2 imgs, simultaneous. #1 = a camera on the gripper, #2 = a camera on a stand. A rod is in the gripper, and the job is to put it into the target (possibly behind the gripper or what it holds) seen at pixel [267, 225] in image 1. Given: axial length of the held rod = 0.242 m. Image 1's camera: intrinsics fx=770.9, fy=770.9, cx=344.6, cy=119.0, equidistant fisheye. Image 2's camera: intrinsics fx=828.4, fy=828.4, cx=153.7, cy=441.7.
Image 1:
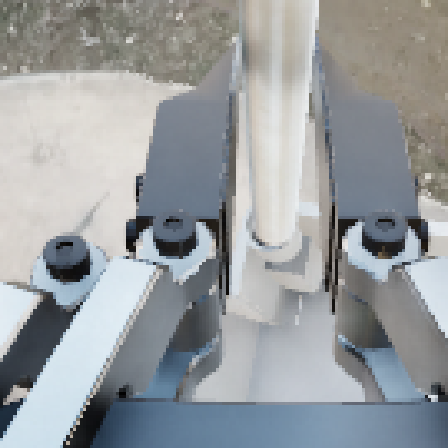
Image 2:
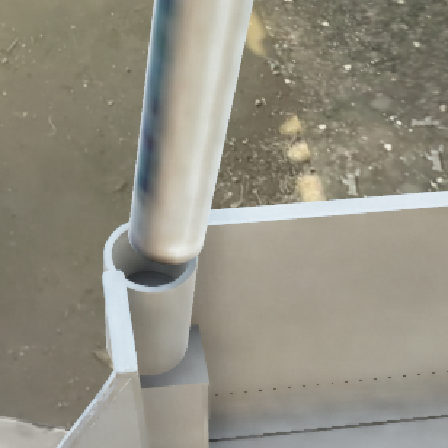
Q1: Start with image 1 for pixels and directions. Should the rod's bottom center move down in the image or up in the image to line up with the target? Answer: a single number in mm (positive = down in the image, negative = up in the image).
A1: -0.5
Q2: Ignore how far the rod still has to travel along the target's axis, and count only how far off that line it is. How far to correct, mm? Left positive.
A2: 2.7 mm
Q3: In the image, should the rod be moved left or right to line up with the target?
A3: Left
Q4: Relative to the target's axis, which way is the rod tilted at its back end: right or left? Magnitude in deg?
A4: Right, 7.0°
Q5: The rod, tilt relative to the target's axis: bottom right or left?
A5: Left
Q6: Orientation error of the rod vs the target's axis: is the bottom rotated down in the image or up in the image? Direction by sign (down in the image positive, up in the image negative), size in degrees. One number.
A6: +7.7
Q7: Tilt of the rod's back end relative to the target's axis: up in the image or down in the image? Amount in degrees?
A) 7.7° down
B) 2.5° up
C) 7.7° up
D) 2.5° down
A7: C
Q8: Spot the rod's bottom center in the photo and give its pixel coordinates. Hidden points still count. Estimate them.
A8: (273, 225)
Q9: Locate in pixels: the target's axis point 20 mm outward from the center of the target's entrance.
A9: (259, 215)
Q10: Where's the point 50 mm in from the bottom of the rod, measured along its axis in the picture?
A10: (274, 171)
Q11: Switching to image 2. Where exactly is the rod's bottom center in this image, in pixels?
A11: (165, 239)
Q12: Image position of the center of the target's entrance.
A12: (150, 254)
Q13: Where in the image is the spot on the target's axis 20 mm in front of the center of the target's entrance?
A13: (154, 178)
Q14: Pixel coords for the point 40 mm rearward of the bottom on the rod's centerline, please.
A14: (198, 32)
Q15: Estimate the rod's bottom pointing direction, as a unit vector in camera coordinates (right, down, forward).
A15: [-0.11, 0.58, 0.81]
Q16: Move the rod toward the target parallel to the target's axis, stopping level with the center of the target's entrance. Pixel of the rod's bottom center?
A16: (164, 253)
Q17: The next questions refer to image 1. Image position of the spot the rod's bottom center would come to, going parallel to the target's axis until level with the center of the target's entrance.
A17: (275, 227)
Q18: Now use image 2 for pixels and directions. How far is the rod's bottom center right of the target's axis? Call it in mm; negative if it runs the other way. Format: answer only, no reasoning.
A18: +2.7
